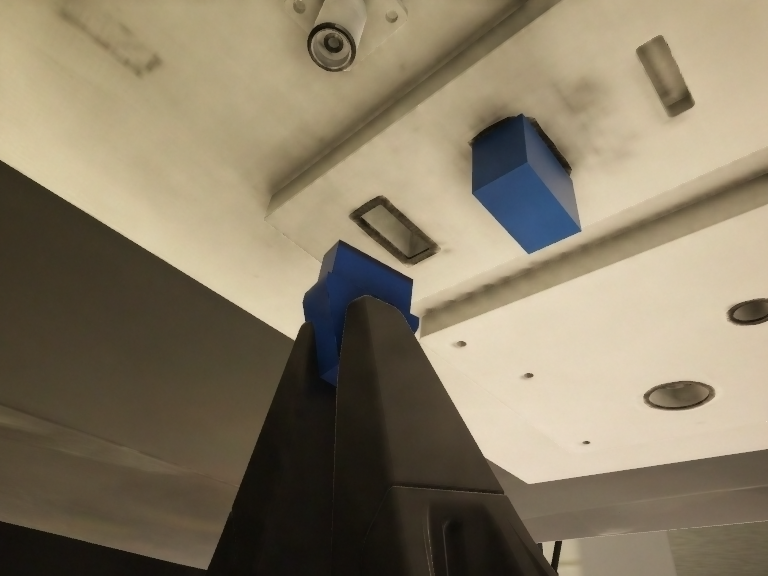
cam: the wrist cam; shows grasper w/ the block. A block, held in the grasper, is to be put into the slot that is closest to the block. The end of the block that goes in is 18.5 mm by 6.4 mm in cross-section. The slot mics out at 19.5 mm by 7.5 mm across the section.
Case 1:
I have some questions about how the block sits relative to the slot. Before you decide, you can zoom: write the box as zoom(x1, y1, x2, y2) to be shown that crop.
zoom(160, 0, 500, 340)
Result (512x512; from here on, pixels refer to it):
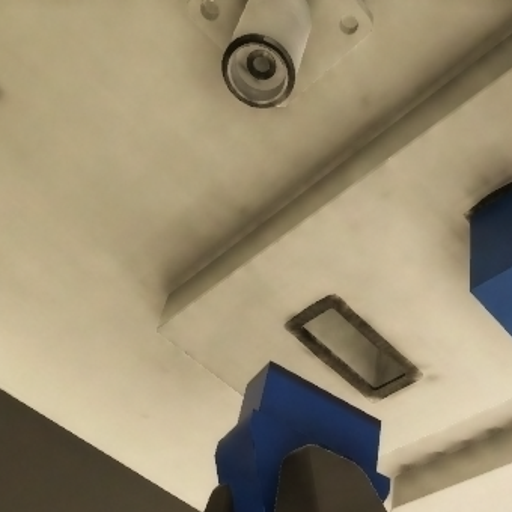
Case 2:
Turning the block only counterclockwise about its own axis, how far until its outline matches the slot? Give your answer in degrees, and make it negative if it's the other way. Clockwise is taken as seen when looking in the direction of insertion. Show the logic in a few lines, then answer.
Across its leading end, its midline runs from (258, 372) to (368, 431)
Matched to the slot, that would run from (267, 365) to (358, 437)
So it's rolled about 12° counterclockwise
Final answer: -12
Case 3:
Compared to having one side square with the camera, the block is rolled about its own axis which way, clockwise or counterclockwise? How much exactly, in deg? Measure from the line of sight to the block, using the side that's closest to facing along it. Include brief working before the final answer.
Across its leading end, its midline runs from (258, 372) to (368, 431)
Square to the camera, that would run from (249, 391) to (380, 414)
So it's rolled about 28° clockwise
Final answer: Clockwise, 28°
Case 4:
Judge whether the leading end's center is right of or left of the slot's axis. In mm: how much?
Left, 4.7 mm
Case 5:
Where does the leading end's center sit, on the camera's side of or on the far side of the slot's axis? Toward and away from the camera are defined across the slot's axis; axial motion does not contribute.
Camera's side
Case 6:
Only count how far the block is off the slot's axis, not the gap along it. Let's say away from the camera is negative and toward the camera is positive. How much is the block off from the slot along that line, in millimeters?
+12.3 mm
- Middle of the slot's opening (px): (354, 351)
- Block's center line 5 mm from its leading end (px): (310, 431)
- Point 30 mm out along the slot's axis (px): (334, 497)
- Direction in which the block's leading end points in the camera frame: [0.11, -0.79, 0.61]
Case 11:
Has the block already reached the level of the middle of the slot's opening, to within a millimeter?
No
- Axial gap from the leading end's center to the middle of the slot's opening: 23.3 mm
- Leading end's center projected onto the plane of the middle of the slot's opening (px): (334, 292)
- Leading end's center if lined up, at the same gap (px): (339, 460)
